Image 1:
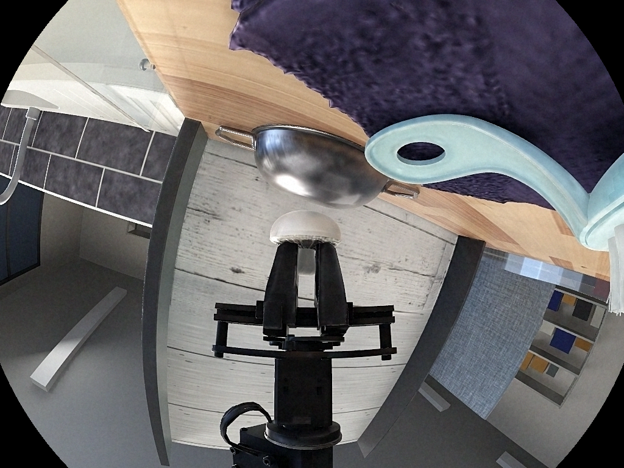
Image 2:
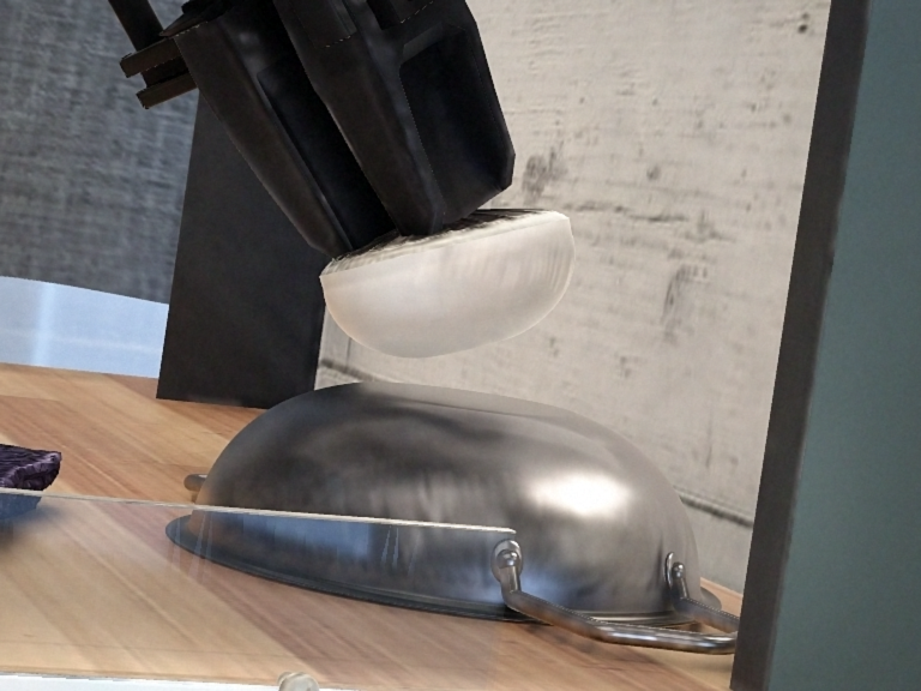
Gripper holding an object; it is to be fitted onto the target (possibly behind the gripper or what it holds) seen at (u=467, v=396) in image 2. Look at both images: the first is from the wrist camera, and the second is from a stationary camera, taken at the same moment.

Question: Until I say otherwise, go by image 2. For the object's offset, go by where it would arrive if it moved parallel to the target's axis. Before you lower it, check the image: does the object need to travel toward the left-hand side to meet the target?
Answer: No

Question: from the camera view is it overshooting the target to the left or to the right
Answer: to the left

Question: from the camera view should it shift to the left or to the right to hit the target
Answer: to the right

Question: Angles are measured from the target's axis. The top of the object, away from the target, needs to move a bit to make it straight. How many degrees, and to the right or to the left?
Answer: 20° to the right

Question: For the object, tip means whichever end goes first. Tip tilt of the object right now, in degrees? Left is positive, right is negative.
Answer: -20°

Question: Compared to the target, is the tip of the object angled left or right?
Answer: Right.
